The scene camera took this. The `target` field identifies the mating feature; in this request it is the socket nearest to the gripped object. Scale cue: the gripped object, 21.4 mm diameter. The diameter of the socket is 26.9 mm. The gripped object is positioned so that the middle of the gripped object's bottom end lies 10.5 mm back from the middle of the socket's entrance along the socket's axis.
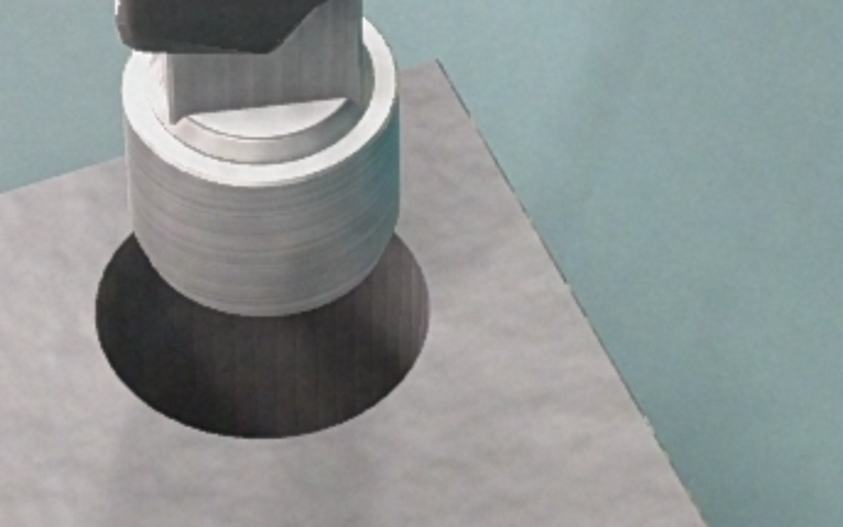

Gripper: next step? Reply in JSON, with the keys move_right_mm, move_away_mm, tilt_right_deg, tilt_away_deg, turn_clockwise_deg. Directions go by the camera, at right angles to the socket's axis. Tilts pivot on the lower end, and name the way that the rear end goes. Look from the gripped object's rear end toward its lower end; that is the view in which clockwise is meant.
{"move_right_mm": -0.4, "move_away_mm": 0.3, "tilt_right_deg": 1, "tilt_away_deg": -1, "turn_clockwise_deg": 0}
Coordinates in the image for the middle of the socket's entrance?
(262, 309)
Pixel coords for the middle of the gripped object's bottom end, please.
(265, 225)
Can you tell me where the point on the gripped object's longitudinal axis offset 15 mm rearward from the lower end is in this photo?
(261, 95)
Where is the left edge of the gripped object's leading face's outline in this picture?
(136, 228)
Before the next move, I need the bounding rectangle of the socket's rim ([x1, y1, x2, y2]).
[95, 183, 430, 439]
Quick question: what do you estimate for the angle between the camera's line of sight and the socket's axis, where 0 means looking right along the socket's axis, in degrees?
40°
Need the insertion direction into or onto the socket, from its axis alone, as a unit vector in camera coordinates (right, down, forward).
[0.02, 0.64, 0.77]
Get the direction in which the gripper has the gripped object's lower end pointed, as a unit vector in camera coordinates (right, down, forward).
[0.04, 0.65, 0.76]
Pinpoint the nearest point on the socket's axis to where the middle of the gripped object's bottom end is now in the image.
(260, 223)
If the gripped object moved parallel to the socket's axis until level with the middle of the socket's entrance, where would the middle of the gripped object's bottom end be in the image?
(266, 311)
